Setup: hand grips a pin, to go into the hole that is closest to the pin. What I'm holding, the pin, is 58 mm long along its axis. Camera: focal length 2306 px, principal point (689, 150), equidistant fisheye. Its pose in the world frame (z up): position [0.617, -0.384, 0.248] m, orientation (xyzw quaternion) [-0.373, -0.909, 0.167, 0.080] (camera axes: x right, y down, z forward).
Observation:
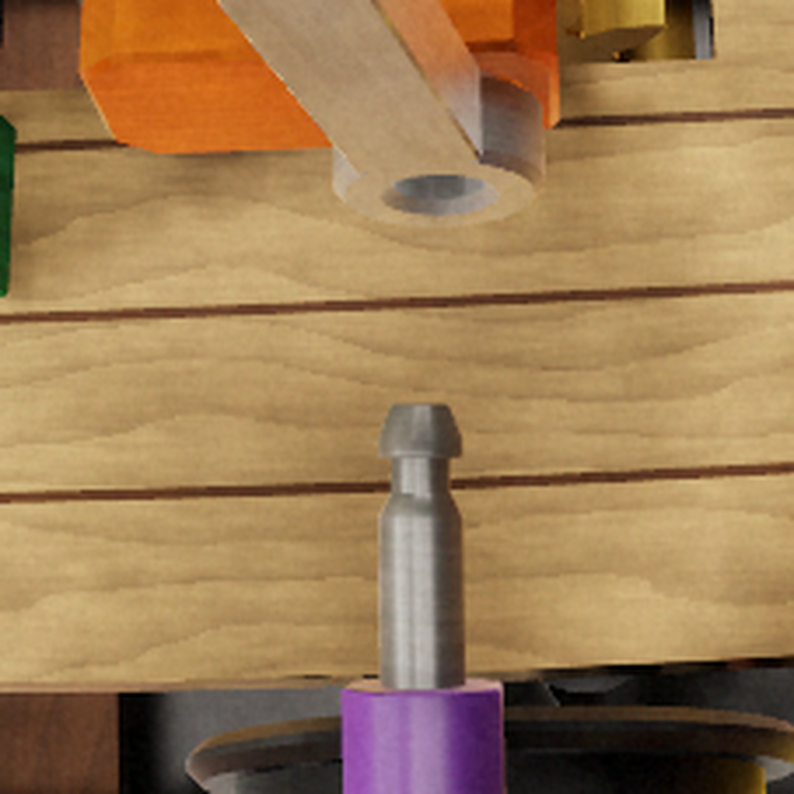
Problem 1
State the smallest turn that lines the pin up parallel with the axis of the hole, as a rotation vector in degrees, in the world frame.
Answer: [10, -9, 2]
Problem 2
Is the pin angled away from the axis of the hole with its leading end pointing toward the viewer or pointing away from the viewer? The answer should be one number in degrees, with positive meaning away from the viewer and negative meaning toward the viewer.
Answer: -13
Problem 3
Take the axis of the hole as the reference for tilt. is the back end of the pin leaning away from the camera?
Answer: yes
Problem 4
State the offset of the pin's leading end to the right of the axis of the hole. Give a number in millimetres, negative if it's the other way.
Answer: -2
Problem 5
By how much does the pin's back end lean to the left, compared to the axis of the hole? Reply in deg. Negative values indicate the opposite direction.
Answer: +1
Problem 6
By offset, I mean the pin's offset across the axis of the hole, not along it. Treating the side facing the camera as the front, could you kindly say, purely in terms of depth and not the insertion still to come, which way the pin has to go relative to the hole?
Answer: Toward the front
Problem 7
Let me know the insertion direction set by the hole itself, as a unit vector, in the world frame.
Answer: [-0.66, -0.75, 0.02]
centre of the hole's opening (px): (438, 194)
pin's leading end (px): (419, 404)
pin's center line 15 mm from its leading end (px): (422, 618)
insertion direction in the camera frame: [-0.06, -0.94, 0.35]
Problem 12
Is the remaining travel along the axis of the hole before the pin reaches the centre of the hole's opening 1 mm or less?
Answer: no
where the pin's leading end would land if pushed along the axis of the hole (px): (415, 211)
